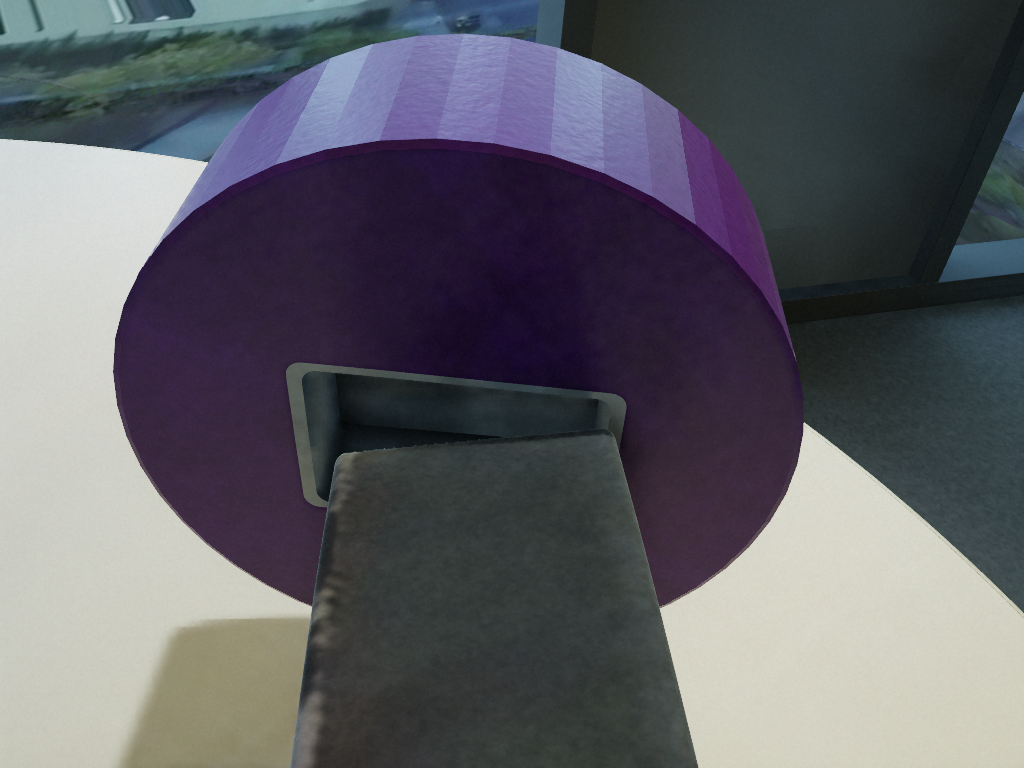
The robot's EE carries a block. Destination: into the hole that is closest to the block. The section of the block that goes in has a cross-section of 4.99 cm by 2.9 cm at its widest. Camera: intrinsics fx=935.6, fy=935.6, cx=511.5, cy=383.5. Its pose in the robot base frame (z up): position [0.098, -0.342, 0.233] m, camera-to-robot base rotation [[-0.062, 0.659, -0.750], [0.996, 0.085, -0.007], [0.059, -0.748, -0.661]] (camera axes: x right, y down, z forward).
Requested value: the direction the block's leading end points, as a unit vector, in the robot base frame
[-0.99, -0.11, -0.12]
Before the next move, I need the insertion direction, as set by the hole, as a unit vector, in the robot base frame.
[-1.00, 0.00, 0.00]
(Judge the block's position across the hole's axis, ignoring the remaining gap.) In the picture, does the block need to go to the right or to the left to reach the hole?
It needs to go to the left.
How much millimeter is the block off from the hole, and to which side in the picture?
6 mm to the right
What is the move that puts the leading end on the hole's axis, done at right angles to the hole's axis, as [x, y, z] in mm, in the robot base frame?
[0.0, -5.8, 1.6]
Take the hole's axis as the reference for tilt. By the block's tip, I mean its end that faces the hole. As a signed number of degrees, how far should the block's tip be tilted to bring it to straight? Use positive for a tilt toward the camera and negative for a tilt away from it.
+7°
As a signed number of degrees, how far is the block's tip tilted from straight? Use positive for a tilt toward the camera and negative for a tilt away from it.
-7°
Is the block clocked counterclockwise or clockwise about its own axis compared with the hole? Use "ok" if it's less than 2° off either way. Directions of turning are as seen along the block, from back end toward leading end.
counterclockwise
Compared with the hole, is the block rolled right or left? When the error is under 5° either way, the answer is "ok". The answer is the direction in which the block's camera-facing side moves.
left
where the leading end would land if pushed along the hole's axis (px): x=485, y=460
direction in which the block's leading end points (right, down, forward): [-0.06, -0.57, 0.82]
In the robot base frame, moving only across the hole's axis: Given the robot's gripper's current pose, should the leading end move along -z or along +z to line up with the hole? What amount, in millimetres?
+z, 2 mm
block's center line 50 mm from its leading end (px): x=493, y=731
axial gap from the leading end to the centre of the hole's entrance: 8 mm
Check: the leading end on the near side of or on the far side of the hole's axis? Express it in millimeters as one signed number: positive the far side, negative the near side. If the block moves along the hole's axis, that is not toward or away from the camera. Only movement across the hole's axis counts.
1
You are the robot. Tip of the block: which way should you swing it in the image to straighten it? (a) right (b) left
a
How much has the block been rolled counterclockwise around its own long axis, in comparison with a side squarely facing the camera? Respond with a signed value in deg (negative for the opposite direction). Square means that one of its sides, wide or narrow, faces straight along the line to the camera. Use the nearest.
5
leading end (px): x=482, y=492
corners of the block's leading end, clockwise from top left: x=335, y=449, x=610, y=417, x=616, y=532, x=365, y=561
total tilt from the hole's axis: 9°
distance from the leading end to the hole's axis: 6 mm
